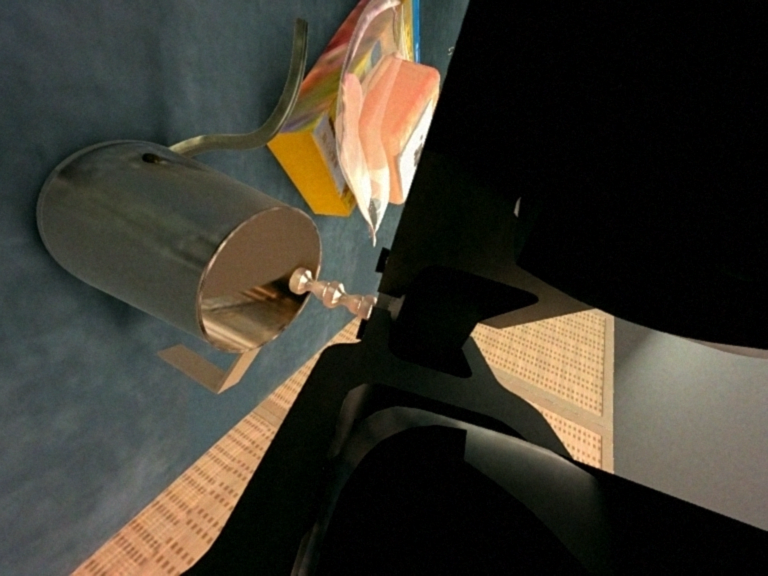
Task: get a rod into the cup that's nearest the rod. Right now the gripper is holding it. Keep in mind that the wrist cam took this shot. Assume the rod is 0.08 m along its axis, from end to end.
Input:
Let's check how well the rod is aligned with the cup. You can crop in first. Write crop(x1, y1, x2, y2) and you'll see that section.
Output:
crop(180, 140, 430, 390)
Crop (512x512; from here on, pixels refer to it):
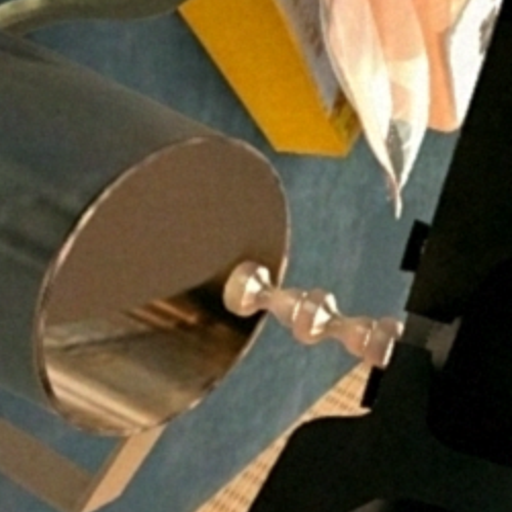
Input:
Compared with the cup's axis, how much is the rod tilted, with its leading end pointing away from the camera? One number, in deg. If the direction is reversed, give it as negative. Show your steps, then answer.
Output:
If it were straight, the rod would be seen about 57° from end-on
It's seen about 64° from end-on
Its back end leans 64 - 57 = 7° away from the camera, so its leading end points toward the camera
Final answer: -7
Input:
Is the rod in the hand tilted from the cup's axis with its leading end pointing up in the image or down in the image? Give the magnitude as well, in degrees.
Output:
down, 3°
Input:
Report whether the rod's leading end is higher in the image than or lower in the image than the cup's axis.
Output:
higher
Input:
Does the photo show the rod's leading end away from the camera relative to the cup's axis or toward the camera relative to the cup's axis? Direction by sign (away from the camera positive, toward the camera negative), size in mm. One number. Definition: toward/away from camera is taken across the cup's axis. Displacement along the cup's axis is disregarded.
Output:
4.0
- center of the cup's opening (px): (194, 292)
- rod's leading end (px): (238, 284)
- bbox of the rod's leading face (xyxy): [221, 259, 253, 309]
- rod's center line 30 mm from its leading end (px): (364, 336)
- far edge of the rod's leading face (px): (248, 290)
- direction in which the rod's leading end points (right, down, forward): [-0.92, -0.36, 0.15]
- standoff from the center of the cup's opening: 5.8 mm
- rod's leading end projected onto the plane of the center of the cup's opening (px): (217, 274)
